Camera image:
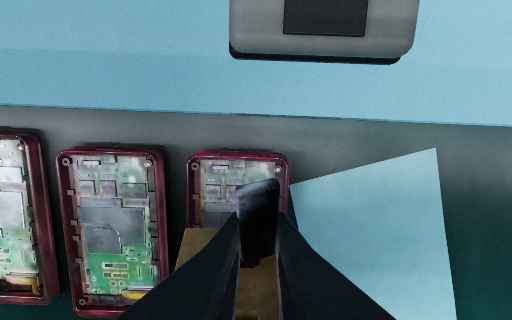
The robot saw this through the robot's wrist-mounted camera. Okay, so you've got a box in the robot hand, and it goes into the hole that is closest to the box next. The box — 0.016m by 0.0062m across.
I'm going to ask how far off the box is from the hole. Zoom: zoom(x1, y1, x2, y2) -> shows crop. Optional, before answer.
zoom(160, 150, 320, 310)
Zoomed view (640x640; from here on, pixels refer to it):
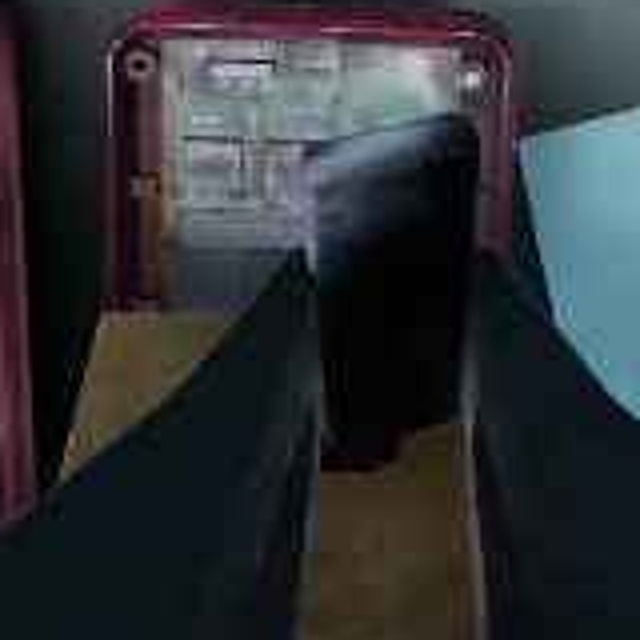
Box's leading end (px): (392, 421)
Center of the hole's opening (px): (322, 435)
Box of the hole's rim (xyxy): [241, 399, 402, 472]
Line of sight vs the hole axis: 29°
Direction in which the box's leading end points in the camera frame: [0.01, 0.75, 0.66]
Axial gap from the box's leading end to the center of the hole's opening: 4.1 mm
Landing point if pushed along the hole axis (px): (391, 440)
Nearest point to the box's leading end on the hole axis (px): (321, 416)
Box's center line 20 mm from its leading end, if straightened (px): (395, 319)

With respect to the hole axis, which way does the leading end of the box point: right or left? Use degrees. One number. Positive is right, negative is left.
1

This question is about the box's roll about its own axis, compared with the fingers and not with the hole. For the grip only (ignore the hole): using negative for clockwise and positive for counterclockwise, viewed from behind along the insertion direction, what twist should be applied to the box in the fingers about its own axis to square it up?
-19°

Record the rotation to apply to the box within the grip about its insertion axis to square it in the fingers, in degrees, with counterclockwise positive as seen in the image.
-19°

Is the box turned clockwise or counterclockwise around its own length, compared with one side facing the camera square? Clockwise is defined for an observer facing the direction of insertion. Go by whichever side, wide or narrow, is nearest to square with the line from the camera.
Counterclockwise

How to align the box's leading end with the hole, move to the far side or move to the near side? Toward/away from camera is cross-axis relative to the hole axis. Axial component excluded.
Far side

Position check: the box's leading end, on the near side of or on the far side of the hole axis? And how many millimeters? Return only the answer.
0.8 mm to the near side

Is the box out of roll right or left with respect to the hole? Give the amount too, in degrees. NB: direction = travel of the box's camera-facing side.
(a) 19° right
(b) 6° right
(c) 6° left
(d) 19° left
a

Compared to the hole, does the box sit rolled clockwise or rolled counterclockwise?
Counterclockwise
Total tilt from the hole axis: 1°
